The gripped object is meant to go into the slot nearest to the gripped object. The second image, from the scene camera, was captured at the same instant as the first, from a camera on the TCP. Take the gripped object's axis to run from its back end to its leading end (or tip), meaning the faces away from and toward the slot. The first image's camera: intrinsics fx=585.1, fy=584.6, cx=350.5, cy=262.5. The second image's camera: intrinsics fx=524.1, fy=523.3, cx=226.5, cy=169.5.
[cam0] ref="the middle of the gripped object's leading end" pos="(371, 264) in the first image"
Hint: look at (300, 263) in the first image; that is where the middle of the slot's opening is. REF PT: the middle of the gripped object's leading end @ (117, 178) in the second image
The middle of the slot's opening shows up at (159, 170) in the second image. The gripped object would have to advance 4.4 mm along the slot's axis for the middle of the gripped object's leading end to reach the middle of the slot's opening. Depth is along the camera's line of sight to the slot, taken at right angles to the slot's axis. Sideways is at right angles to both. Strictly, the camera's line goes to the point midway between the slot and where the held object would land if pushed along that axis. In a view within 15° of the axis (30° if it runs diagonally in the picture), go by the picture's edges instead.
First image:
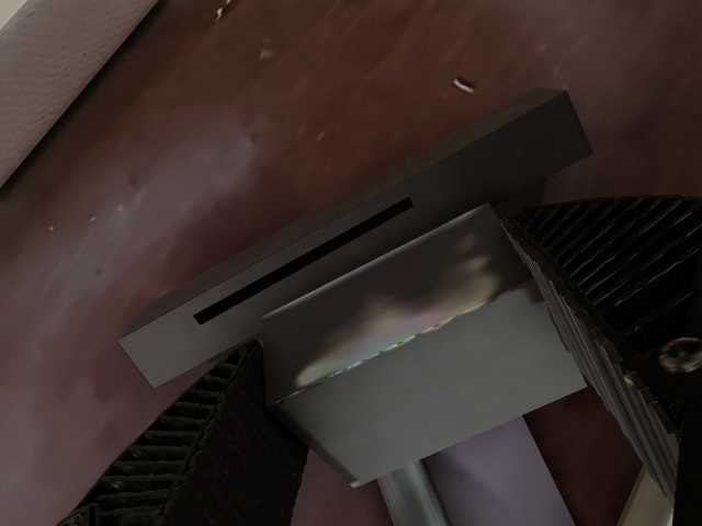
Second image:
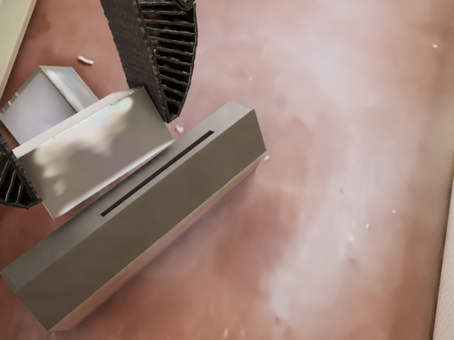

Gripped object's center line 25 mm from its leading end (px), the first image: (391, 344)
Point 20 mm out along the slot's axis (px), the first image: (293, 294)
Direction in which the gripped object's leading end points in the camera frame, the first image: [-0.13, -0.61, 0.78]
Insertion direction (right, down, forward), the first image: [-0.01, -0.31, 0.95]
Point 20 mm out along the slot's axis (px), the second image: (141, 131)
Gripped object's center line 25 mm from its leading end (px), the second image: (84, 122)
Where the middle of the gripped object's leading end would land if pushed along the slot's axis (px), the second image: (122, 186)
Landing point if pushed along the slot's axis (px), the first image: (370, 258)
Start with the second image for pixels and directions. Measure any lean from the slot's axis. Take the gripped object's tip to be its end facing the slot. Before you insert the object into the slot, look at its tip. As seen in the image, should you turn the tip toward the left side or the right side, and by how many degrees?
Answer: The left side, 3 degrees
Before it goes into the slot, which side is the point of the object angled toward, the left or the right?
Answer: It's angled toward the right.
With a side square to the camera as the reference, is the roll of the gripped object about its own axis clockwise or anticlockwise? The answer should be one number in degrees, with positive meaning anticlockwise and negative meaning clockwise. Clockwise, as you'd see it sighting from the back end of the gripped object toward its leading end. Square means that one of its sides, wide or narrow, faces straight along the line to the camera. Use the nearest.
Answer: 16
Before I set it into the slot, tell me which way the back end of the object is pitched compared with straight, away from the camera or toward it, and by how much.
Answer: Away from the camera by 21°
